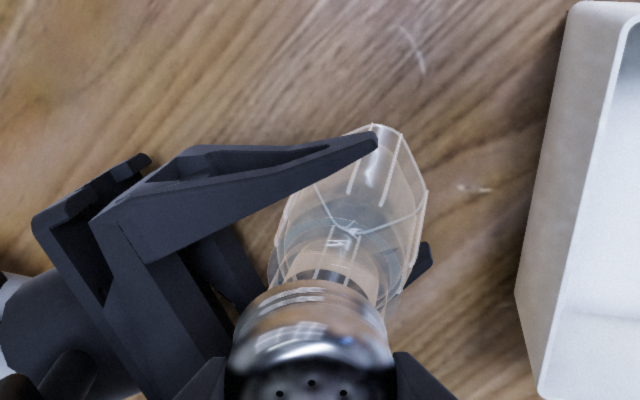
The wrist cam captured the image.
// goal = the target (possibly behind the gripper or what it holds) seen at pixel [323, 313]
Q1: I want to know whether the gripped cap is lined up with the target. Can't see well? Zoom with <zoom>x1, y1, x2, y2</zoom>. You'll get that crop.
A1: <zoom>120, 100, 420, 400</zoom>
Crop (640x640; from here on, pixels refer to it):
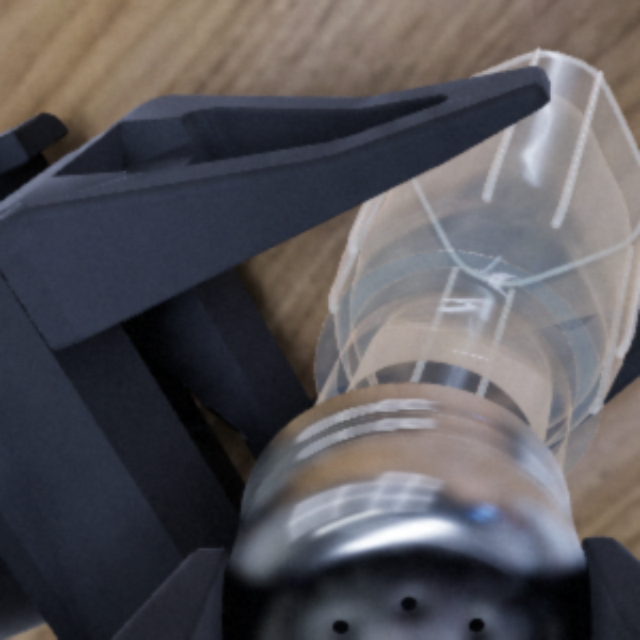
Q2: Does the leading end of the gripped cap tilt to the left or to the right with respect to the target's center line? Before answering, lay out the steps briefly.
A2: Leading end at (406, 523)
10 mm back along its center line: (407, 590)
If it were straight, that would be at (384, 588)
The difference has a component of 23.0 px to the right
At about 10.7 px/mm, that's 23.0 / 10.7 = 2.1 mm
Its back end leans asin(2.1 / 10) = 12° that way, so its leading end points to the left
Answer: left
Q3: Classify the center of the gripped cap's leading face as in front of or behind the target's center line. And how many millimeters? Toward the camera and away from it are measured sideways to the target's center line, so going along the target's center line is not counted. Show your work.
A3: Leading end at (406, 523), target at (433, 454)
Gap along the axis ≈ 18.2 mm
Pushed straight on, it lands at (438, 426)
Its miss has a component of 28.3 px toward the viewer
Scale that way ≈ 7.22 px/mm
Offset = 28.3 / 7.22 = 3.9 mm
Answer: 3.9 mm in front
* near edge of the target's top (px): (469, 347)
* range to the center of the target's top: 14.3 cm
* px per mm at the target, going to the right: 8.6
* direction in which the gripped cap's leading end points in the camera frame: [-0.03, -0.40, 0.92]
